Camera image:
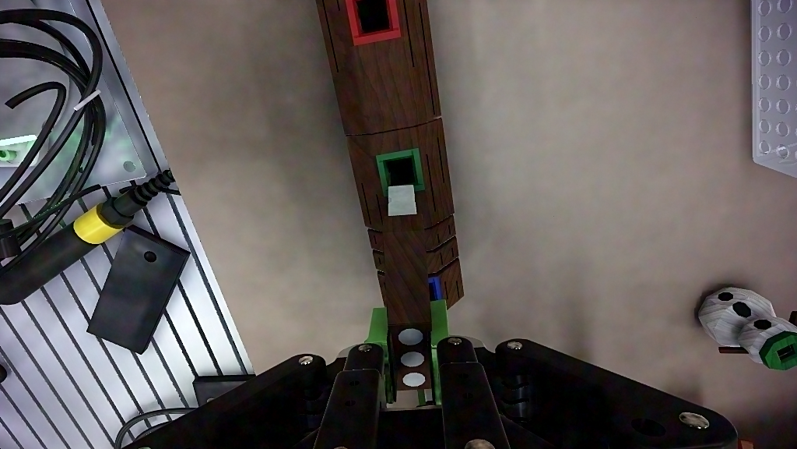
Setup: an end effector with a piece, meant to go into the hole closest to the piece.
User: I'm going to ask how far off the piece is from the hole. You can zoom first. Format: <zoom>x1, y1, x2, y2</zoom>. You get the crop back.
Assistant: <zoom>340, 140, 470, 270</zoom>
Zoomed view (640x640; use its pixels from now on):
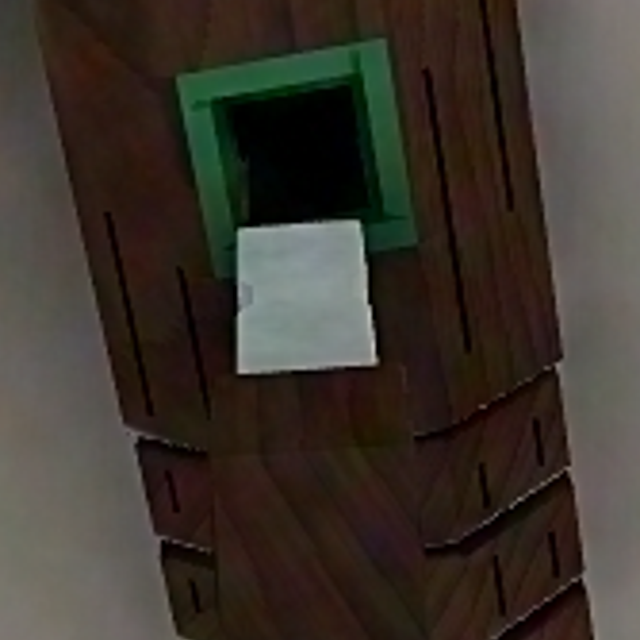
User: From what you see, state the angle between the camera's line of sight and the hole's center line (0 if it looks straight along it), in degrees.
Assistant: 13°
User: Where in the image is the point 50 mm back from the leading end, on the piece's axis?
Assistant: (320, 576)
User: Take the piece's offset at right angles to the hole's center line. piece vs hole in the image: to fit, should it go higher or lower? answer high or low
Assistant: high
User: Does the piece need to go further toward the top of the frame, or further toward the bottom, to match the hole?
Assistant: Further toward the top
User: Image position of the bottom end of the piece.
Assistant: (301, 261)
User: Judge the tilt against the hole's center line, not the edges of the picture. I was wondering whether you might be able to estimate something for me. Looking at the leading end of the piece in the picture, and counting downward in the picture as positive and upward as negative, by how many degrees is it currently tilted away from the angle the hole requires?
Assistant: -13°
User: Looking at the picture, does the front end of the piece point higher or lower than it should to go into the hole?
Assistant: higher
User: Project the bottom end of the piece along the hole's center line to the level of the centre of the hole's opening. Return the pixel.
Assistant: (300, 251)
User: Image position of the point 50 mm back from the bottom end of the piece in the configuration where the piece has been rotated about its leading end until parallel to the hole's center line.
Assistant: (316, 447)
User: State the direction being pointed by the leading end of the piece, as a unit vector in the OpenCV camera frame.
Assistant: [-0.02, -0.55, 0.83]
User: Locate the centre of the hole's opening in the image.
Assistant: (298, 161)
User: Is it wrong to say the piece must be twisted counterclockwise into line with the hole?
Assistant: No
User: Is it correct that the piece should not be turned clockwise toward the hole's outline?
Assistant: Yes
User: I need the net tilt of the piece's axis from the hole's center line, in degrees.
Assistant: 13°
